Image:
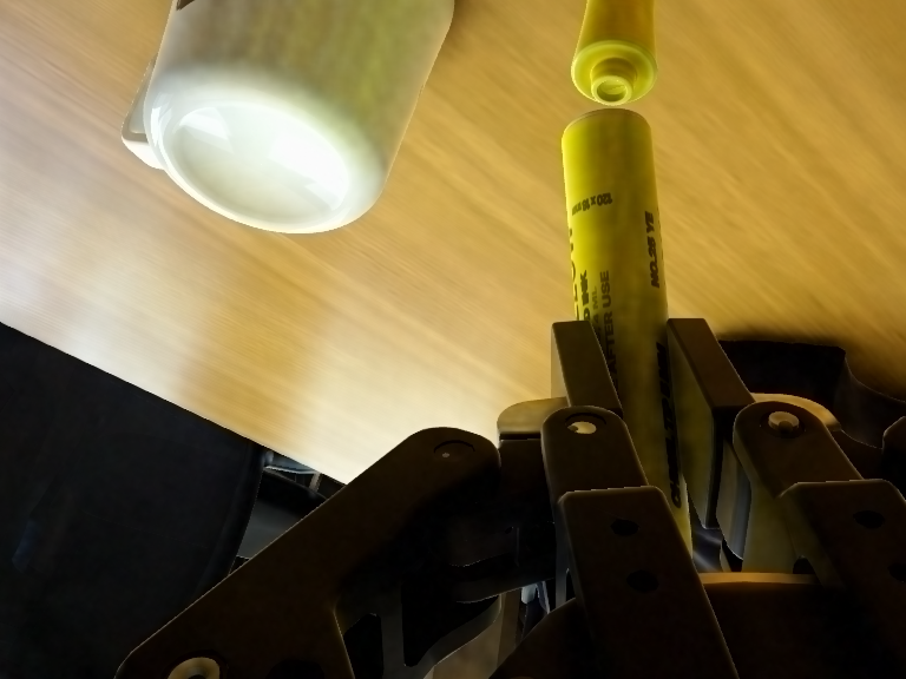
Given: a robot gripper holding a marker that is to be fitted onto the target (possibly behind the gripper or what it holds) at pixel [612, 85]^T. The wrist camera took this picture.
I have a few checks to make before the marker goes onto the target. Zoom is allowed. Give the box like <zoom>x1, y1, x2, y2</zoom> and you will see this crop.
<zoom>430, 0, 710, 280</zoom>
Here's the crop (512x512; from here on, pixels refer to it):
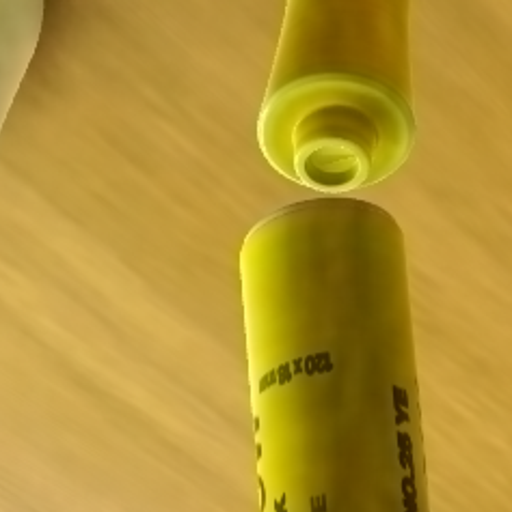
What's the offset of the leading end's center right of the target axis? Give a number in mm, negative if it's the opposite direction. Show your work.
Leading end at (320, 239), target at (333, 155)
Gap along the axis ≈ 15.3 mm
Pushed straight on, it lands at (330, 143)
Its miss has a component of 4.2 px left
Scale that way ≈ 8.62 px/mm
Offset = 4.2 / 8.62 = 0.5 mm
=> -0.5
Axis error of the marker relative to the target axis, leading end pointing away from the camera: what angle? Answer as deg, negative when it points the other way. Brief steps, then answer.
Leading end at (320, 239)
30 mm back along its center line: (341, 481)
If it were straight, that would be at (299, 453)
The difference has a component of 32.2 px away from the camera
At about 5.65 px/mm, that's 32.2 / 5.65 = 5.7 mm
Its tail end leans asin(5.7 / 30) = 11° that way, so its leading end points toward the camera
=> -11
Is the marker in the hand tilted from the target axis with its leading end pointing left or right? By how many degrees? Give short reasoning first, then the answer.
Leading end at (320, 239)
30 mm back along its center line: (341, 481)
If it were straight, that would be at (299, 453)
The difference has a component of 45.5 px right
At about 9.64 px/mm, that's 45.5 / 9.64 = 4.7 mm
Its tail end leans asin(4.7 / 30) = 9° that way, so its leading end points left
=> Left, 9°
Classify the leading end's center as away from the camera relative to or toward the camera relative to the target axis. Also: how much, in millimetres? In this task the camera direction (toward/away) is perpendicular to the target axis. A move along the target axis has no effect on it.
Toward, 1.9 mm
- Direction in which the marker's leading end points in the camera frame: [-0.02, -0.94, 0.35]
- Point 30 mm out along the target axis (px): (314, 351)
